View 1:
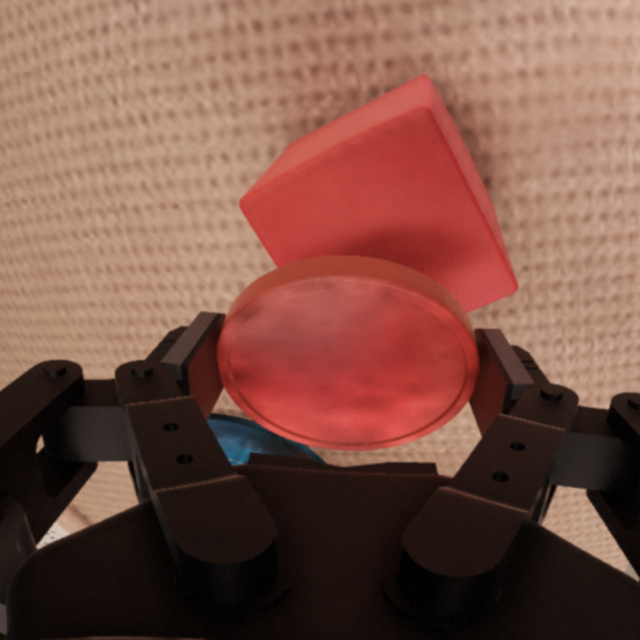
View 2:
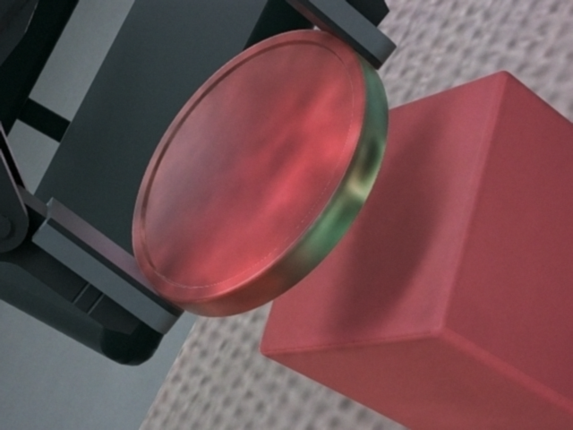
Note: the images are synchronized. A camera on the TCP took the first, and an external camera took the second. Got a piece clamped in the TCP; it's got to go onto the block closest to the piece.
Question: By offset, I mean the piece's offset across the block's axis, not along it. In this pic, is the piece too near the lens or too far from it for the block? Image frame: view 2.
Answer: Too near
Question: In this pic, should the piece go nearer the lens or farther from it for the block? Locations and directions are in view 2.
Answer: Farther
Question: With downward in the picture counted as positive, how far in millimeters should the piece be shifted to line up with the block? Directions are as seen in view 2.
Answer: -5.3 mm
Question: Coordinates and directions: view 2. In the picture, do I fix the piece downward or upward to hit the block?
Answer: Fix it upward in the picture.
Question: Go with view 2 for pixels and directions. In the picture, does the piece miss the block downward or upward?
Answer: It misses downward in the picture.
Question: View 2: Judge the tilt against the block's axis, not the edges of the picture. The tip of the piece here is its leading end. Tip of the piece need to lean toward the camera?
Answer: Yes
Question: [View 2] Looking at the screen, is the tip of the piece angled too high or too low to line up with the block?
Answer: Too low
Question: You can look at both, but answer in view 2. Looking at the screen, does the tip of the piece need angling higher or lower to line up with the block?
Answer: Higher
